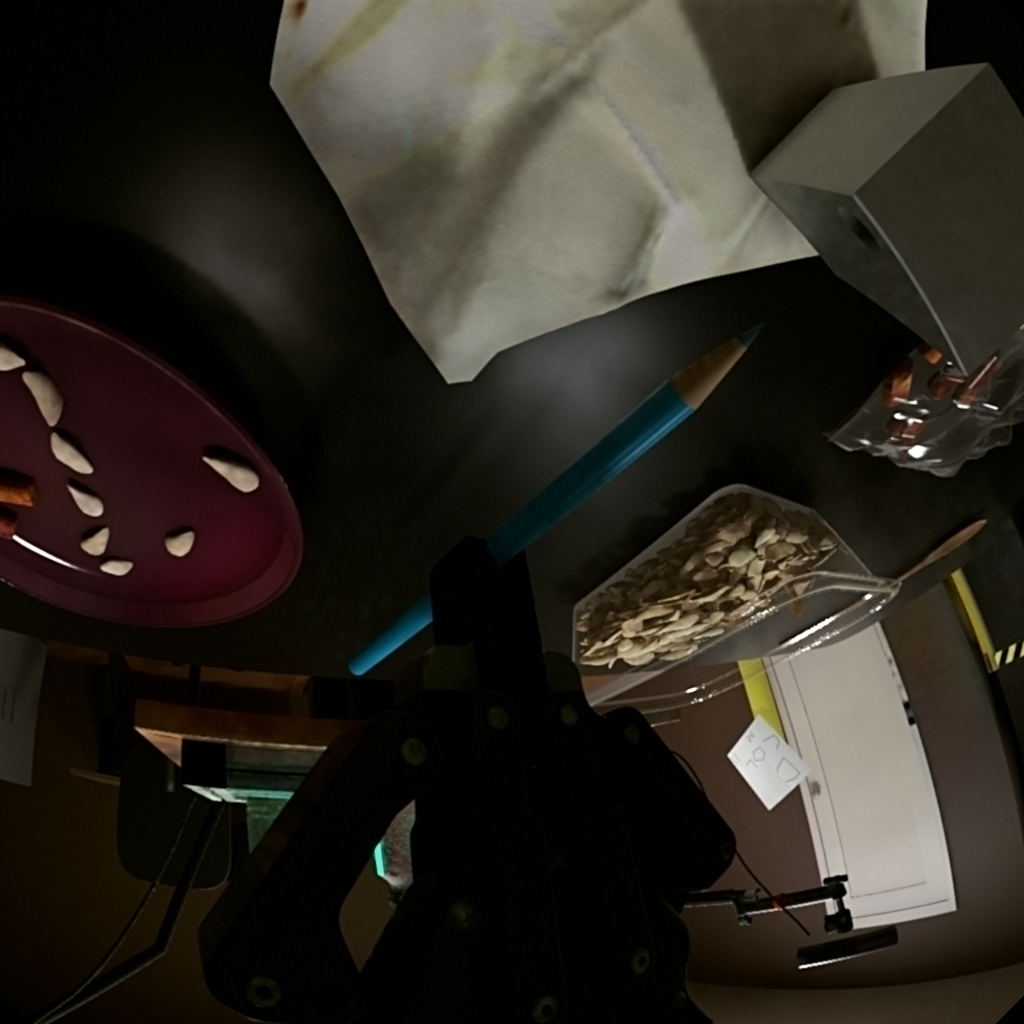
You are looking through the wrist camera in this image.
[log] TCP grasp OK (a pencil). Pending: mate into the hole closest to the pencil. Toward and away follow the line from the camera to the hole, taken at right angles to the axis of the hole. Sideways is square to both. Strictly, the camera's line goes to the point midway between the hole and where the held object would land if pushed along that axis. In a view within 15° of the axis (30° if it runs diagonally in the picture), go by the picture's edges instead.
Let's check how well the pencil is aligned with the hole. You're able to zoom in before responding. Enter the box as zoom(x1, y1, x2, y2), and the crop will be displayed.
zoom(590, 60, 950, 420)
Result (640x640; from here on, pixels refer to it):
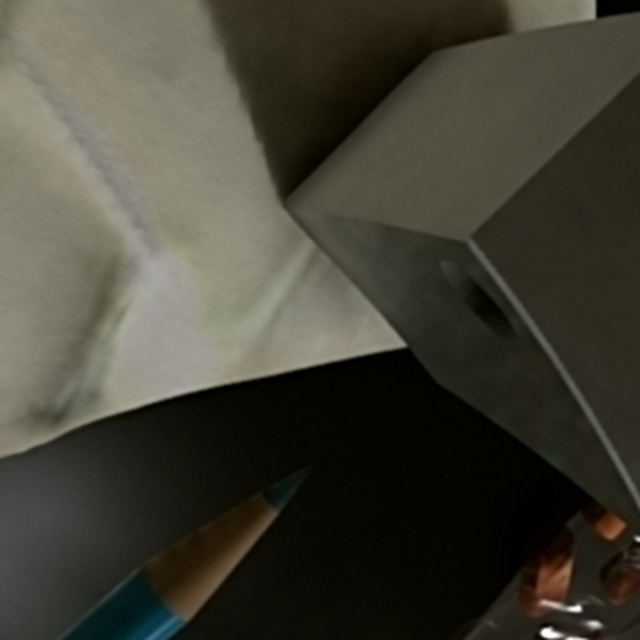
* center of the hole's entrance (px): [480, 303]
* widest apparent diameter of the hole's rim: 114 px
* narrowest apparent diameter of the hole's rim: 23 px
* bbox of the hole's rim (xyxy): [440, 260, 519, 345]
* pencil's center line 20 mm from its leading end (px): [165, 592]
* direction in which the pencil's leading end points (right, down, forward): [0.58, -0.52, -0.62]
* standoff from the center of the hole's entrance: 22.7 mm
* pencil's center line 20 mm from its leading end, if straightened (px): [169, 596]
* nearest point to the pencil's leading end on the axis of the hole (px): [312, 460]
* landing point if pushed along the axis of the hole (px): [480, 308]
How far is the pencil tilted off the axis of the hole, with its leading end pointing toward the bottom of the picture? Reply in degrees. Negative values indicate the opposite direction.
2
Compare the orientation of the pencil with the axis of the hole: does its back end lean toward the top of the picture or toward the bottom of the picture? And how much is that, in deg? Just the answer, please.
up, 2°
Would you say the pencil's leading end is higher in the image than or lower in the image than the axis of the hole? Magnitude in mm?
lower, 0.4 mm
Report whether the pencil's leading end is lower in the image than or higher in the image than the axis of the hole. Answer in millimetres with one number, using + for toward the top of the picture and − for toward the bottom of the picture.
-0.4
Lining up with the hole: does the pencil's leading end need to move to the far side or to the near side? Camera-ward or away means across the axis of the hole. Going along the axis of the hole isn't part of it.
near side
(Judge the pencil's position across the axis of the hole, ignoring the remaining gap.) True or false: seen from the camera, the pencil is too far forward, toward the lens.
False
